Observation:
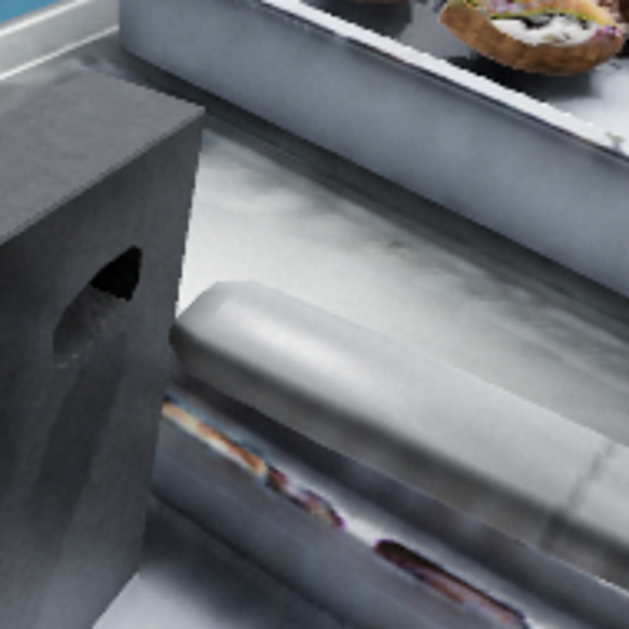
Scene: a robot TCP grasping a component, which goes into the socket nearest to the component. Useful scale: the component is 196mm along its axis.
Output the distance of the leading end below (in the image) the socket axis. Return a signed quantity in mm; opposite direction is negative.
-4.6
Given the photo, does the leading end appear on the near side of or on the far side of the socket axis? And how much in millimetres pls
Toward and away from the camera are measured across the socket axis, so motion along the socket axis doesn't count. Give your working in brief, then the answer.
Leading end at (189, 309), socket at (99, 305)
Gap along the axis ≈ 10.6 mm
Pushed straight in, it lands at (127, 283)
Its miss has a component of 17.4 px to the far side
Scale that way ≈ 2.74 px/mm
Offset = 17.4 / 2.74 = 6.4 mm
So: 6.4 mm to the far side
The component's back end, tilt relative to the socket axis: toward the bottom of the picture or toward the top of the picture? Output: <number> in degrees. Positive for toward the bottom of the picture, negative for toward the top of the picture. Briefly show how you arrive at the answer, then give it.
Leading end at (189, 309)
50 mm back along its center line: (519, 468)
If it were straight, that would be at (528, 449)
The difference has a component of 20.9 px toward the bottom of the picture
At about 7.84 px/mm, that's 20.9 / 7.84 = 2.7 mm
Its back end leans asin(2.7 / 50) = 3° that way, so its leading end points toward the top of the picture
So: 3
